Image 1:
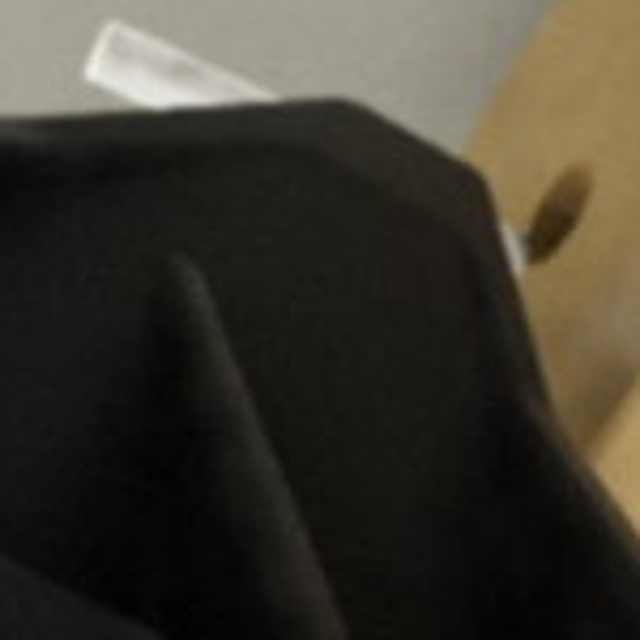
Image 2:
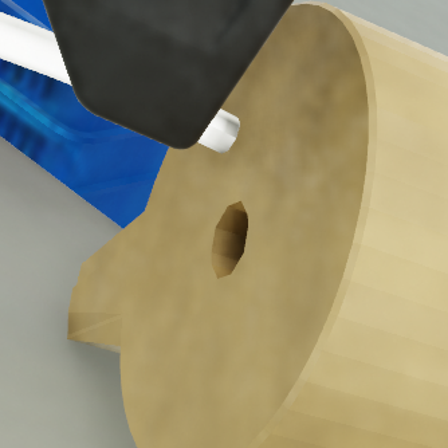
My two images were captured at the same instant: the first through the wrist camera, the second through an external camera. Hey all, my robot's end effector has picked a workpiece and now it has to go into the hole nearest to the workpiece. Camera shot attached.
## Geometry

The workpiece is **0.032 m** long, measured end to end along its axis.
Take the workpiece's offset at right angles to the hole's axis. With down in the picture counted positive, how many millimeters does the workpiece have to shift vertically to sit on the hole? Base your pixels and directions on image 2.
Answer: 10 mm
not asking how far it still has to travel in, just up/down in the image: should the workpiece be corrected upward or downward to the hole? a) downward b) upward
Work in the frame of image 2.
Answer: a
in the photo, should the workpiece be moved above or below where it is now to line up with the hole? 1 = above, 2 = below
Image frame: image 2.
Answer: 2
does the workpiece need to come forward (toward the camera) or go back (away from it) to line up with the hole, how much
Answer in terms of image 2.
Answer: back, 3 mm
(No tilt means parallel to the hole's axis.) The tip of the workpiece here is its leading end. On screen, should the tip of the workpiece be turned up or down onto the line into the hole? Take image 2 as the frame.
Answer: up
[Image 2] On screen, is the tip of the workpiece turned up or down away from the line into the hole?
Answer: down
